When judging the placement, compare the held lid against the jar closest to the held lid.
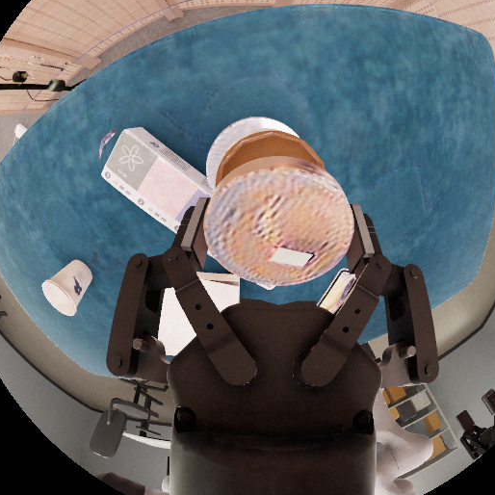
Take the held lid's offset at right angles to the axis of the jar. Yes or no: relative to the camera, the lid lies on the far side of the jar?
Yes
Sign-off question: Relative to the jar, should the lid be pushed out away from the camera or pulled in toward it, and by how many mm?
In toward the camera, 12 mm
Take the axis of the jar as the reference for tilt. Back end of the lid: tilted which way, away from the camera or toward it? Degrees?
Away from the camera, 7.9°
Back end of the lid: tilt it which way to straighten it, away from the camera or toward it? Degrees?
Toward the camera, 7.9°
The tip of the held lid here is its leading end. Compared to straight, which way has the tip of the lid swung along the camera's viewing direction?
Toward the camera
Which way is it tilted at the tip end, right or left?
right
